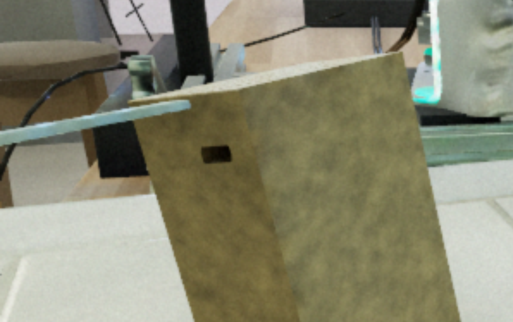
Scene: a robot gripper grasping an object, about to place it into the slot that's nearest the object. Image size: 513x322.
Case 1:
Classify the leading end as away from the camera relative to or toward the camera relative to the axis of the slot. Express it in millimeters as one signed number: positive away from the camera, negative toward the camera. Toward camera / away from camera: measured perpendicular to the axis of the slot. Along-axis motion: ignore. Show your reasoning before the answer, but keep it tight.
Leading end at [180, 104], slot at [216, 154]
Gap along the axis ≈ 1.9 mm
Pushed straight in, it lands at [191, 102]
Its miss has a component of 4.6 px away from the camera
Scale that way ≈ 5.06 px/mm
Offset = 4.6 / 5.06 = 0.9 mm
=> 0.9
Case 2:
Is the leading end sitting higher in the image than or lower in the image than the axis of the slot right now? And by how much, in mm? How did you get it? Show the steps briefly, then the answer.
Leading end at [180, 104], slot at [216, 154]
Gap along the axis ≈ 1.9 mm
Pushed straight in, it lands at [191, 102]
Its miss has a component of 57.6 px up in the image
Scale that way ≈ 7.14 px/mm
Offset = 57.6 / 7.14 = 8.1 mm
=> higher, 8.1 mm
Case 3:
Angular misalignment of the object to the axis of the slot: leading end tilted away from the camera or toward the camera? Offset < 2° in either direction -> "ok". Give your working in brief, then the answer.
If it were straight, the object would be seen about 50° from end-on
It's seen about 50° from end-on
Its rear end leans 50 - 50 = 0°
=> ok
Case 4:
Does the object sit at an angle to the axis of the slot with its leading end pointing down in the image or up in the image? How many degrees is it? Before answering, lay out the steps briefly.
Leading end at [180, 104]
20 mm back along its center line: [38, 135]
If it were straight, that would be at [40, 137]
The difference has a component of 2.4 px up in the image
At about 8.69 px/mm, that's 2.4 / 8.69 = 0.3 mm
Its rear end leans asin(0.3 / 20) = 1° that way, so its leading end points down in the image
=> down, 1°
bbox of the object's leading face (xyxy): [167, 99, 192, 109]
